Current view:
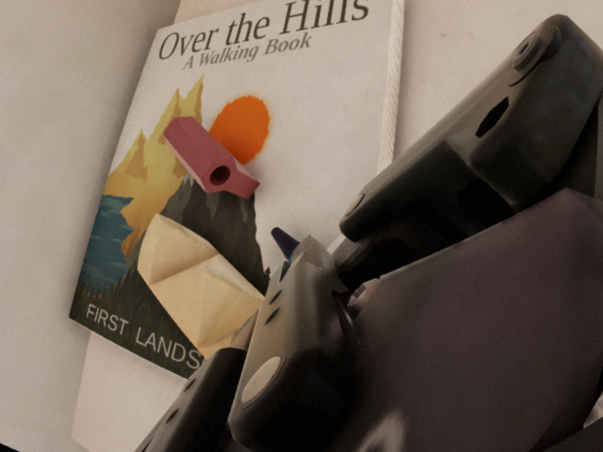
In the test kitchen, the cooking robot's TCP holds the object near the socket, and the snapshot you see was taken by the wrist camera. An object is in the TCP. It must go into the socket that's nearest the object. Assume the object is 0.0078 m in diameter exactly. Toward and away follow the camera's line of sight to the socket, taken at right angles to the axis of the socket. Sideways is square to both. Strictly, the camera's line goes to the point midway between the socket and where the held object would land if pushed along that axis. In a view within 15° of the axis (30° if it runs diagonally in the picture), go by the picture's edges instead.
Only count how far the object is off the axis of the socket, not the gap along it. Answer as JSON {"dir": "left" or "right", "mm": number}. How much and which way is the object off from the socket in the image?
{"dir": "right", "mm": 0.7}
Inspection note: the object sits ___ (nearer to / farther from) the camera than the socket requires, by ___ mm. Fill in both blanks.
Farther from, 7.9 mm
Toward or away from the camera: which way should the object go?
Toward the camera
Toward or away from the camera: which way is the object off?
Away from the camera
